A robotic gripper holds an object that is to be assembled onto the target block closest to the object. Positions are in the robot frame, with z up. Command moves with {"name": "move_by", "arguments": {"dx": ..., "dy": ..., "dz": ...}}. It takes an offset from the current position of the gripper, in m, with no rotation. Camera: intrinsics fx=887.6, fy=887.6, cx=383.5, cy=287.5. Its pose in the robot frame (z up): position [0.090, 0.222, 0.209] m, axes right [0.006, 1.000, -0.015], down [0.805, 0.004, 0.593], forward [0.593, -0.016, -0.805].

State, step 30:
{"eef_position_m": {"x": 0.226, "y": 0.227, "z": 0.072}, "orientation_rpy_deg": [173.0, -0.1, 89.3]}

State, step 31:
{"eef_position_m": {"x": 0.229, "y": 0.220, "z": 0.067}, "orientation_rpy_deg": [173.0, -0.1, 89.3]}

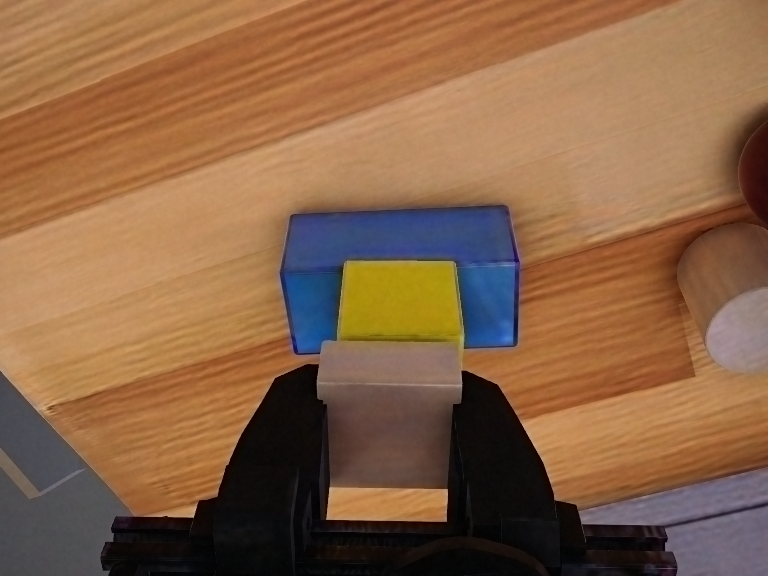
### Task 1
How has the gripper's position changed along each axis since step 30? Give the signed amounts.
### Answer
{"x": 0.003, "y": -0.007, "z": -0.005}
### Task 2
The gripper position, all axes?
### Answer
{"x": 0.229, "y": 0.220, "z": 0.067}
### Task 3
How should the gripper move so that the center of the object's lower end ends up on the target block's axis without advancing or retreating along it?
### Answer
{"name": "move_by", "arguments": {"dx": 0.002, "dy": 0.002, "dz": 0.000}}
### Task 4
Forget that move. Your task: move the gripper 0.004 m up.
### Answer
{"name": "move_by", "arguments": {"dx": 0.000, "dy": 0.000, "dz": 0.004}}
